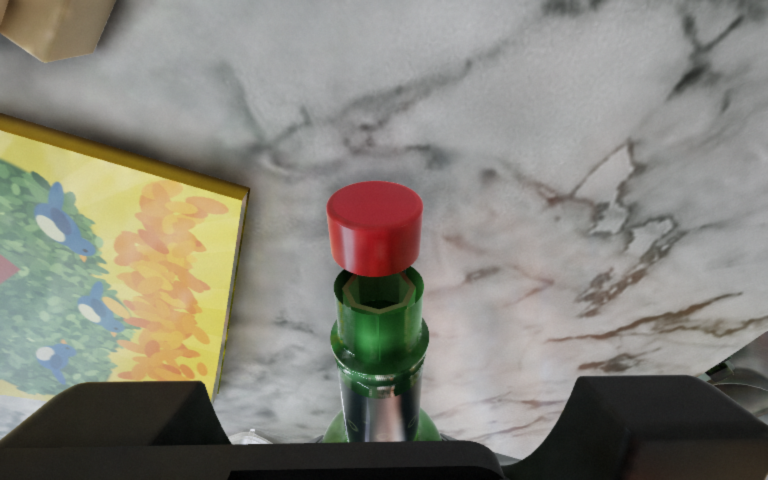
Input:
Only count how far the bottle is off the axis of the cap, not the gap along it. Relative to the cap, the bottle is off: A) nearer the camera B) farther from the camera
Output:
A

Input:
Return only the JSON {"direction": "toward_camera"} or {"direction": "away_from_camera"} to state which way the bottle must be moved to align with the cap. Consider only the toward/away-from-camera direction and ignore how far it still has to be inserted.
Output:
{"direction": "away_from_camera"}

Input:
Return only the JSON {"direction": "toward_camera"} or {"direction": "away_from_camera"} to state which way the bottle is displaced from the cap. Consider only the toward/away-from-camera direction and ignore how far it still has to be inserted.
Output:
{"direction": "toward_camera"}

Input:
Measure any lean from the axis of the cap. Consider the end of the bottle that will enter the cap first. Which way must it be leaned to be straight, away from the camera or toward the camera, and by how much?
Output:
Toward the camera, 5.5°

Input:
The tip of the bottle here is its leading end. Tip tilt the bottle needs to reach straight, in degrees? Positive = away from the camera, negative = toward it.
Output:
-5.5°

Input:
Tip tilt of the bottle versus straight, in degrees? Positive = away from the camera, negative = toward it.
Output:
+5.5°

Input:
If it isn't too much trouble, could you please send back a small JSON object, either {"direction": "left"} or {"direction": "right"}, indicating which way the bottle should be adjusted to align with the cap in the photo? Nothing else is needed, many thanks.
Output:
{"direction": "left"}

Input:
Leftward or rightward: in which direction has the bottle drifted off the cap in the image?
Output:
Rightward

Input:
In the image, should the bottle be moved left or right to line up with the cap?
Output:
Left
